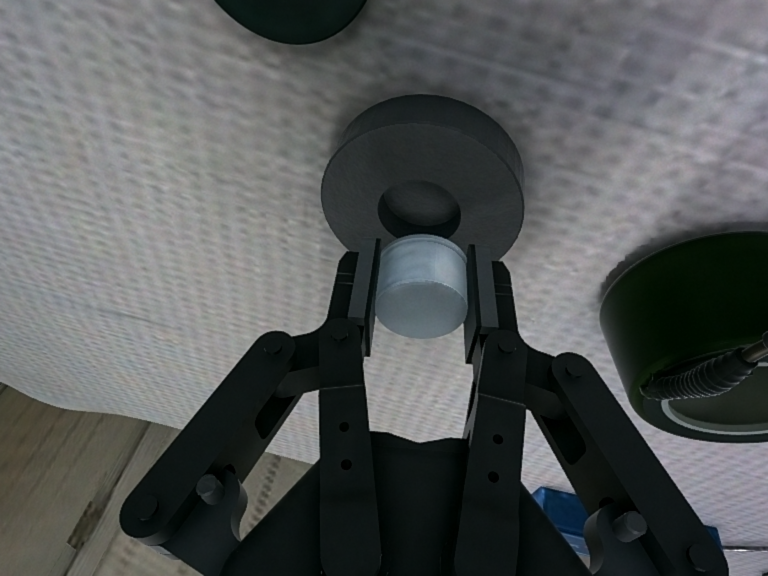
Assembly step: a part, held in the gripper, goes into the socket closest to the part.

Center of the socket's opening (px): x=418, y=214
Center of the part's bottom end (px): x=422, y=268
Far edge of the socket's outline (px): x=412, y=244
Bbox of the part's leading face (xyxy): [376, 233, 468, 297]
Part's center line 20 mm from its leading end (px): x=420, y=309
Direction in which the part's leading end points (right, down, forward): [0.08, -0.74, 0.66]
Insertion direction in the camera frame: [0.19, -0.75, 0.63]
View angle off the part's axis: 46°
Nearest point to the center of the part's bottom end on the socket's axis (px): x=407, y=266
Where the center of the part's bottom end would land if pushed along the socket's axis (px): x=432, y=215
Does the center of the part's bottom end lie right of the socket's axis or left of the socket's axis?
Right
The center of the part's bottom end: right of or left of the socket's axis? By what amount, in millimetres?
Right, 5.6 mm
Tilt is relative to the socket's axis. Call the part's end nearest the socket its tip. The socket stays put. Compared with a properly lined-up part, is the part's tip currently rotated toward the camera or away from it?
The tip is rotated 2° away from the camera.
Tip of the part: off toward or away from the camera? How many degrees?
Away, 2°
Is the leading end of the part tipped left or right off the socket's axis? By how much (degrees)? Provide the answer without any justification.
Left, 6°
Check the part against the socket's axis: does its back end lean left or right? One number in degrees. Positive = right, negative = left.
+6
